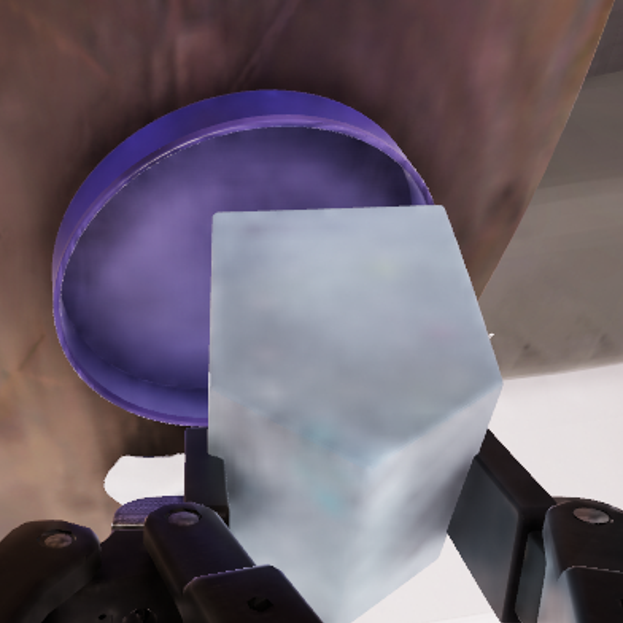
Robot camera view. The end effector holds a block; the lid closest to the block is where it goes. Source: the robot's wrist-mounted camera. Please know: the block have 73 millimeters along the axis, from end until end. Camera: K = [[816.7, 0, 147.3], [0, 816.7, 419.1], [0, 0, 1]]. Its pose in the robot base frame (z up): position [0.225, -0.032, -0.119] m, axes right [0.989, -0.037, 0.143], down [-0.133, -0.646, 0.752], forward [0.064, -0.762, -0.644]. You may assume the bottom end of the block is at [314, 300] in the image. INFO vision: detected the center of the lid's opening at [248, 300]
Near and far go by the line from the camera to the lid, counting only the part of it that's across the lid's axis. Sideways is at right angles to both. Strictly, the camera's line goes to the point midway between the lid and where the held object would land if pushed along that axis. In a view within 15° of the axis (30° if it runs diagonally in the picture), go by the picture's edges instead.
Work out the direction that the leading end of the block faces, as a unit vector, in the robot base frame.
[0.17, -0.05, -0.98]
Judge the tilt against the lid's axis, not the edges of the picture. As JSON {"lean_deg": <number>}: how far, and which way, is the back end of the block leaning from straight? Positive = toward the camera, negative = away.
{"lean_deg": 6}
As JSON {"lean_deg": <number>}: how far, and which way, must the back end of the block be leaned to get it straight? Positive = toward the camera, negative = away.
{"lean_deg": -6}
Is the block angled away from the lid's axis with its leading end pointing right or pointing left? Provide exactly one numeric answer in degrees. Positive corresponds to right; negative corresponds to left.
8
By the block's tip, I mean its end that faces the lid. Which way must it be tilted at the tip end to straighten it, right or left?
left
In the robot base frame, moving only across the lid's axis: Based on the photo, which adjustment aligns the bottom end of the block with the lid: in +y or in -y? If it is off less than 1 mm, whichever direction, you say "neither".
-y
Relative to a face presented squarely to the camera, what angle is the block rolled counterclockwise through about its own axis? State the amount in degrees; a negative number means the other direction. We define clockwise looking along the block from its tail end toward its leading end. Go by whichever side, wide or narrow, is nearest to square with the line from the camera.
-13
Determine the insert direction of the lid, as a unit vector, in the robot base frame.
[0.00, 0.00, -1.00]
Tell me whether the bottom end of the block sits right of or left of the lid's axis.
Right
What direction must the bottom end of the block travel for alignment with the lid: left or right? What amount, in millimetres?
15 mm left
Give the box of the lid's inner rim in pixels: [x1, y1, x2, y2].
[60, 127, 434, 424]
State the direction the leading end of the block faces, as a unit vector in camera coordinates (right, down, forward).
[0.03, -0.73, 0.68]
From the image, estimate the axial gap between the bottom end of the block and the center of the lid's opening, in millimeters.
7
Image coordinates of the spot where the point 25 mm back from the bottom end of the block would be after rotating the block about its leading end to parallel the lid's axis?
[346, 377]
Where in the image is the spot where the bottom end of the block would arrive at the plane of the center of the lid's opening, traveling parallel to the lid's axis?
[306, 281]
